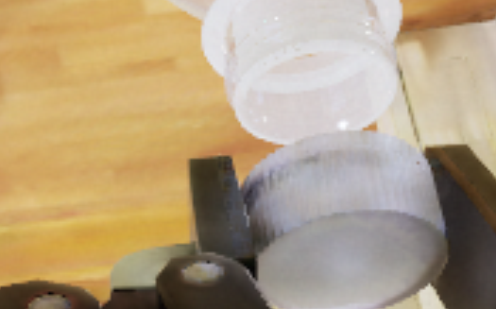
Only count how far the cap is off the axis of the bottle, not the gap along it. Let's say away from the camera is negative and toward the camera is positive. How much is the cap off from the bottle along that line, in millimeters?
-12.0 mm
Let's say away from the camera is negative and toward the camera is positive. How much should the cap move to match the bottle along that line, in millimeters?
+12.0 mm
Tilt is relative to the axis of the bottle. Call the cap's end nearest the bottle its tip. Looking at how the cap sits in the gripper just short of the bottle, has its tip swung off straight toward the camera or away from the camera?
Its tip has swung 4.8° away from the camera.
